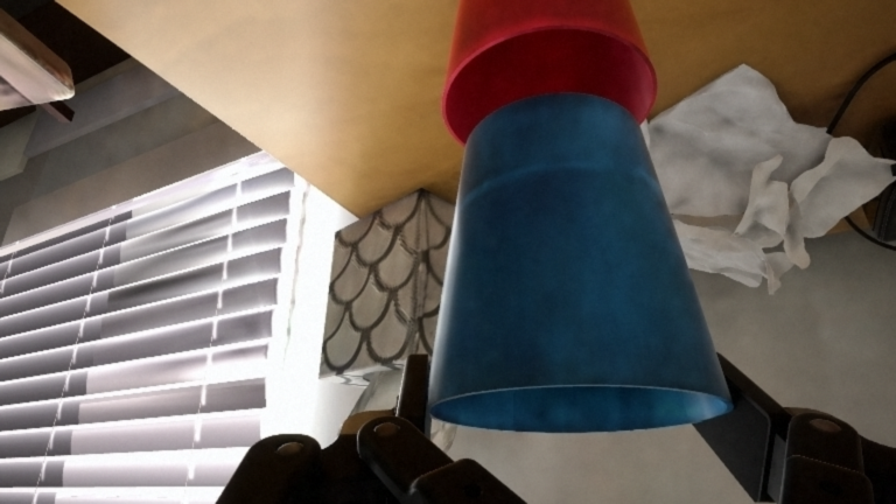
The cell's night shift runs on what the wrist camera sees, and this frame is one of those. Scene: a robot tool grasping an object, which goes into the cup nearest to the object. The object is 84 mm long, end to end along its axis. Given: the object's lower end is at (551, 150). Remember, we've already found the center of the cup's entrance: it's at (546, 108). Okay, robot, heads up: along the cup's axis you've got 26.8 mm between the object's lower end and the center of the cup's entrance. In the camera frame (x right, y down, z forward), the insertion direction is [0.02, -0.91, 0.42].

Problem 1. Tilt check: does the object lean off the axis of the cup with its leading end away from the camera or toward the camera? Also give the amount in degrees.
1° away
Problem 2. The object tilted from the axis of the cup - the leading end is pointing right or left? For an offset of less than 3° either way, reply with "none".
none
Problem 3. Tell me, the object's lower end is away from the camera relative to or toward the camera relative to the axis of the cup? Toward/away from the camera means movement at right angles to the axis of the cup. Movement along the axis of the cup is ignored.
Toward
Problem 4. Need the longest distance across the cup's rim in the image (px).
208
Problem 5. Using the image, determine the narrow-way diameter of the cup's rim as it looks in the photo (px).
133
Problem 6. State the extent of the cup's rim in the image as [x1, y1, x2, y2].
[446, 29, 653, 164]
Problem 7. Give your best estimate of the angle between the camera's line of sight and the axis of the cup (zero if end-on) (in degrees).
51
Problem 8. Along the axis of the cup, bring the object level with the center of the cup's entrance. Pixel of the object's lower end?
(546, 86)
